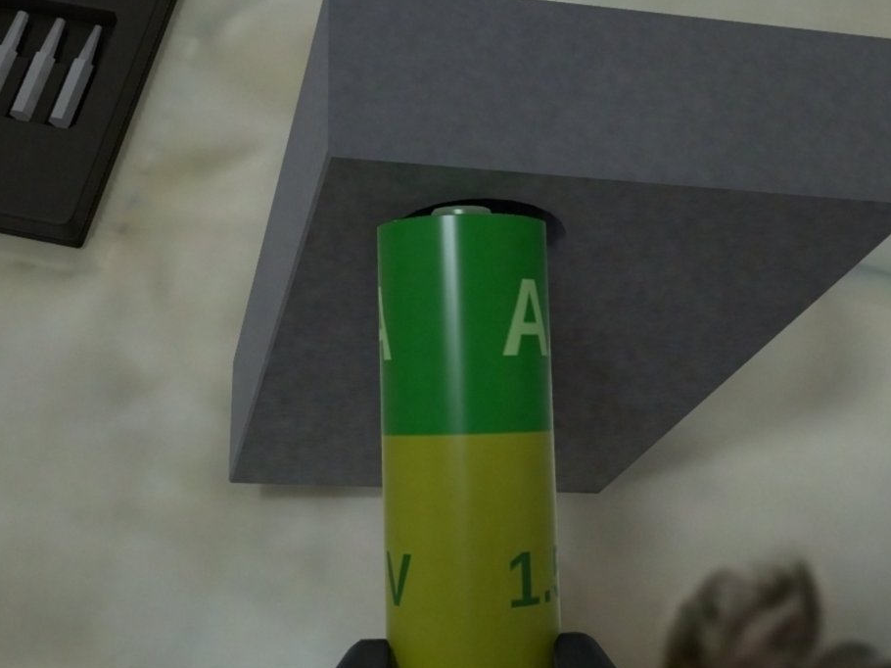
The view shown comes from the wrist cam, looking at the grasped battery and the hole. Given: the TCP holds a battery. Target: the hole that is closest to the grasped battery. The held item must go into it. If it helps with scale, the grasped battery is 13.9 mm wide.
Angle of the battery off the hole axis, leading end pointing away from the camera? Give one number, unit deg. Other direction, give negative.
-20

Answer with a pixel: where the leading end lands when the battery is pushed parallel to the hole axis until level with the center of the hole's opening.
x=459, y=174

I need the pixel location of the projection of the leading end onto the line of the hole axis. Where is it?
x=477, y=274

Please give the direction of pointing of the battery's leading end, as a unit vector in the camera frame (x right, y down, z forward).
[-0.03, -0.99, 0.14]

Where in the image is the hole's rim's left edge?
x=384, y=246

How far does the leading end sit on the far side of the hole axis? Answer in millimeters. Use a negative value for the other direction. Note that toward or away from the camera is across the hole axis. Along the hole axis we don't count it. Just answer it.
-13

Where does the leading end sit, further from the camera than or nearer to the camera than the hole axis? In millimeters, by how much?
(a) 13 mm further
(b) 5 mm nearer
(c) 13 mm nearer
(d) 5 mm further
c

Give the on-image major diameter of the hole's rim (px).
182 px

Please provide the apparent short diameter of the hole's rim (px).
81 px

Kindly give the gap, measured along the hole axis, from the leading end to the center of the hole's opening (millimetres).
3 mm

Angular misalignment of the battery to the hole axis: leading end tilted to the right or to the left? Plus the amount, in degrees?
right, 1°

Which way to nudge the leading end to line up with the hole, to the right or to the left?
right

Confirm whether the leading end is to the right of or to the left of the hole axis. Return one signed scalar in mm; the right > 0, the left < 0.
-1

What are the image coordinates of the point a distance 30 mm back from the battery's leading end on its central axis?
x=471, y=580

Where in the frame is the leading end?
x=460, y=209

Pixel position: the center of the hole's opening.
x=475, y=241

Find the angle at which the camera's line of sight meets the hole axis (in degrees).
63°

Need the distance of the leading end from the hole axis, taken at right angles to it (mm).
13 mm
